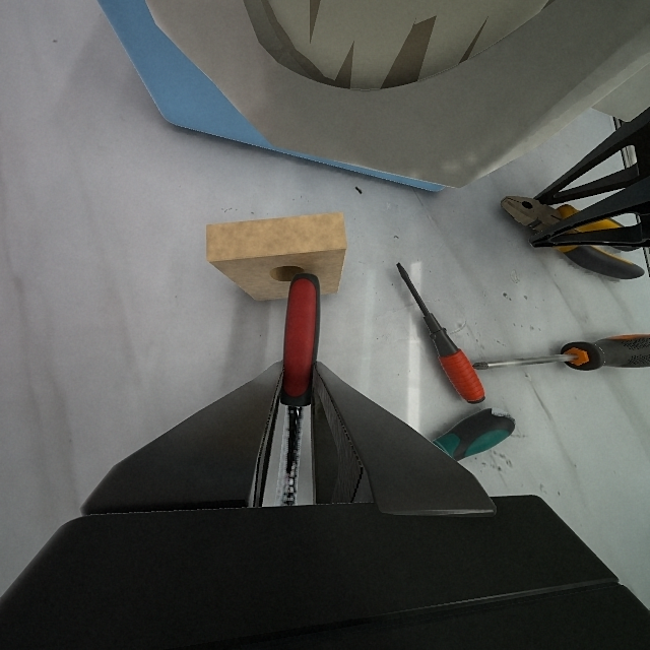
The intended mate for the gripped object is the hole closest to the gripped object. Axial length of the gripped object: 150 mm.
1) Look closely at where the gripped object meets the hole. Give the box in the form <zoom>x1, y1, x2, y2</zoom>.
<zoom>190, 260, 370, 440</zoom>
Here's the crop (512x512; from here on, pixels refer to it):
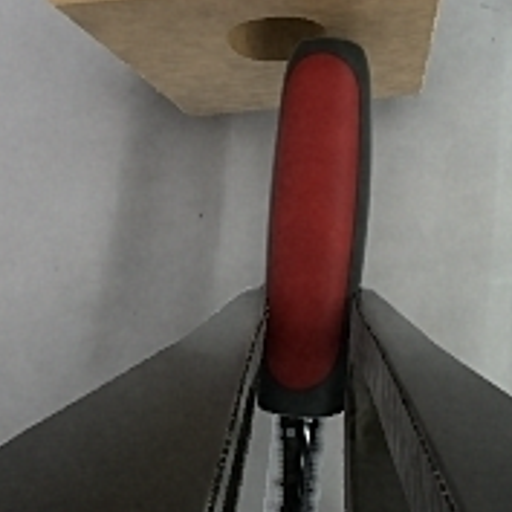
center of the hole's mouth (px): x=279, y=41
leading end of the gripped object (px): x=332, y=42
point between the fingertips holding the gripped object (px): x=308, y=319
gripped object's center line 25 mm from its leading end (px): x=319, y=167
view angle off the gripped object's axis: 66°
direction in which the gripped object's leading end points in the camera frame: [0.08, -0.98, 0.17]

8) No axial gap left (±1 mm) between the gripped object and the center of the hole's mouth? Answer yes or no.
yes
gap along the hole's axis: 1 mm
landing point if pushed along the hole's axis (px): x=331, y=38

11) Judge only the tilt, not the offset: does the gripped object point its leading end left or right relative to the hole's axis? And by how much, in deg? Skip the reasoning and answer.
10° right

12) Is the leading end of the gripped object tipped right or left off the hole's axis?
right
